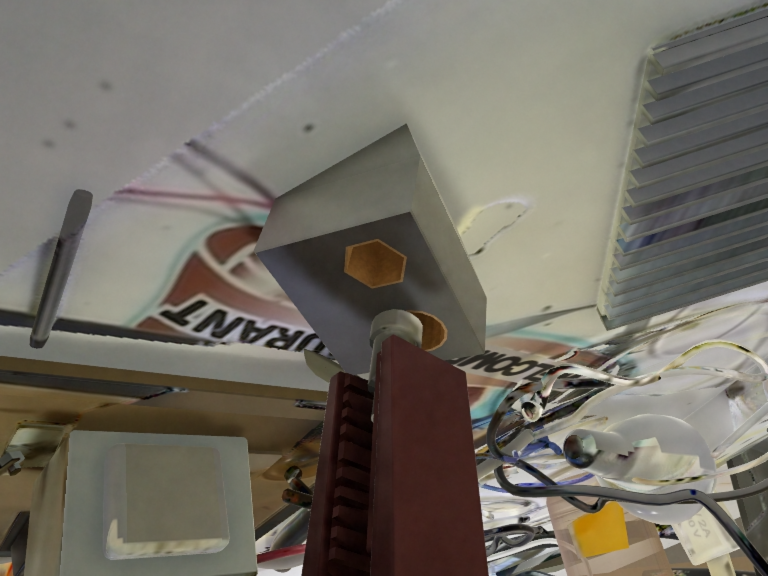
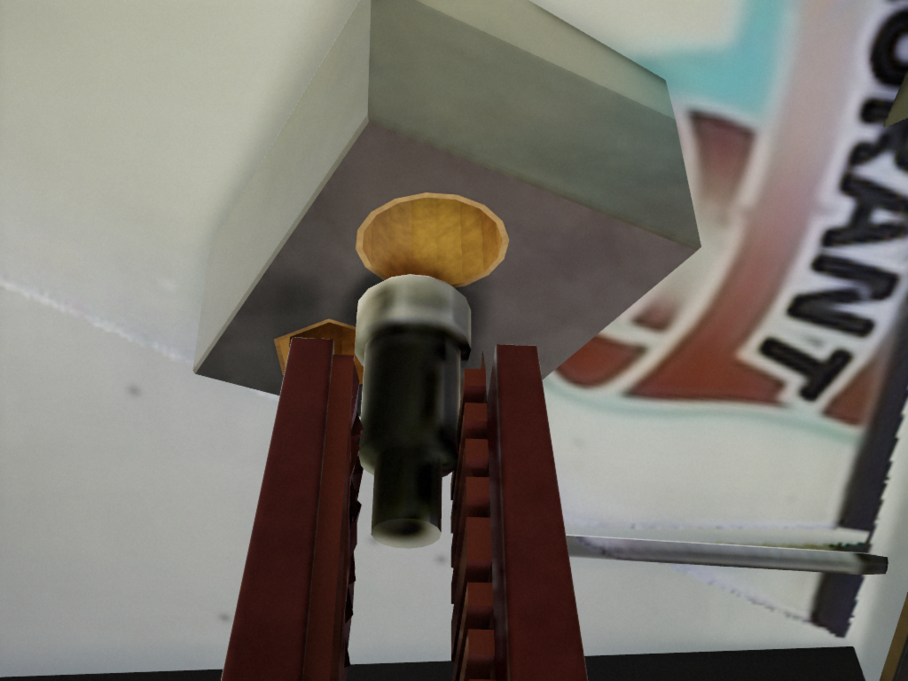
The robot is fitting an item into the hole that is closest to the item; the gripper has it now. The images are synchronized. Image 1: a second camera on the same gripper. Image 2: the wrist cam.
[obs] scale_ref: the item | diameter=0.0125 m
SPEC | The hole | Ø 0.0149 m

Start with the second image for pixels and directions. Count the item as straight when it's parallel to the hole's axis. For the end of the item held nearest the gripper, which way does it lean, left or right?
left
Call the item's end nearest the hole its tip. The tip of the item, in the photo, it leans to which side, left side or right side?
right
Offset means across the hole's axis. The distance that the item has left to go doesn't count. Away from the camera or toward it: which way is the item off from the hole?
away
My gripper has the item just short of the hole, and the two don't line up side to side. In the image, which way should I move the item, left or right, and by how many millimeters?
Right, 2.1 mm
